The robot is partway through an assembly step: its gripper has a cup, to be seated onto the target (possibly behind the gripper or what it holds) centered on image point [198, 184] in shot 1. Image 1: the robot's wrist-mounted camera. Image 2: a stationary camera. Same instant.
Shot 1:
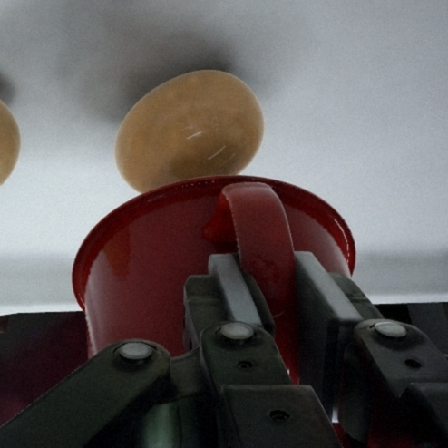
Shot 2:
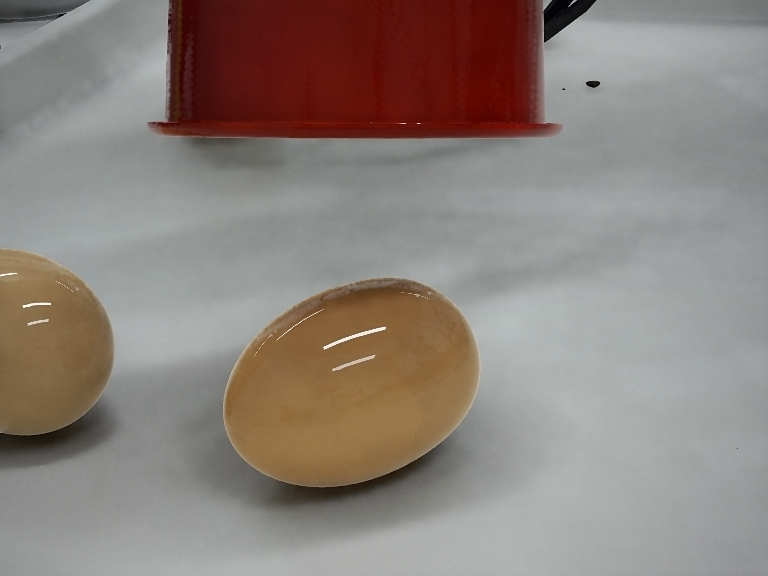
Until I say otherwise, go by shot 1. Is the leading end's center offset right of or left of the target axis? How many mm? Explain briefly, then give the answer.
Leading end at (208, 269), target at (198, 184)
Gap along the axis ≈ 34.9 mm
Pushed straight on, it lands at (196, 179)
Its miss has a component of 1.5 px left
Scale that way ≈ 2.81 px/mm
Offset = 1.5 / 2.81 = 0.5 mm
Final answer: left, 0.5 mm
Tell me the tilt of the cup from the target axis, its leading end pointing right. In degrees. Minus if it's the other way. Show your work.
Leading end at (208, 269)
10 mm back along its center line: (213, 293)
If it were straight, that would be at (212, 298)
The difference has a component of 1.0 px right
At about 3.12 px/mm, that's 1.0 / 3.12 = 0.3 mm
Its back end leans asin(0.3 / 10) = 2° that way, so its leading end points left
Final answer: -2
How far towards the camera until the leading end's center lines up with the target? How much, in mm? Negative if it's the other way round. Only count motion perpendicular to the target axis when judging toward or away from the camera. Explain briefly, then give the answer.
Shot 1: leading end at (208, 269), target at (198, 184)
Shot 2: leading end at (354, 138), target at (362, 290)
Let g be the gap along the axis, d the offset away from shot 1's camera, and s the offset to the right in shot 1
s ≈ -0.5 mm
In shot 1 it looks 28.5 mm out along the axis: 0.87 g + 0.48 d = 28.5
In shot 2 it looks 34.0 mm out along the axis: 0.93 g - 0.37 d - 0.03 s = 34.0
Solving: g = 35.0 mm, d = -4.0 mm
Final answer: -4.0
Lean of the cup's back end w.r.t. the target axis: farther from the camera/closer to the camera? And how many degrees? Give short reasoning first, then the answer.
If it were straight, the cup would be seen about 68° from end-on
It's seen about 52° from end-on
Its back end leans 68 - 52 = 16° closer to the camera, so its leading end points farther from the camera
Final answer: closer, 16 degrees
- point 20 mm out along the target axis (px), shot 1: (205, 234)
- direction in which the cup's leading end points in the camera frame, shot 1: [0.00, -0.70, 0.71]
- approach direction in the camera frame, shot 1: [-0.03, -0.87, 0.50]
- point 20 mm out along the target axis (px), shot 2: (358, 207)
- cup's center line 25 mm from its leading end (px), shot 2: (355, 25)
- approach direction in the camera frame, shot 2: [0.04, 0.93, 0.37]
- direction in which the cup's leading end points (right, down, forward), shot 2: [-0.01, 0.99, 0.10]
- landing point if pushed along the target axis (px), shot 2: (360, 283)
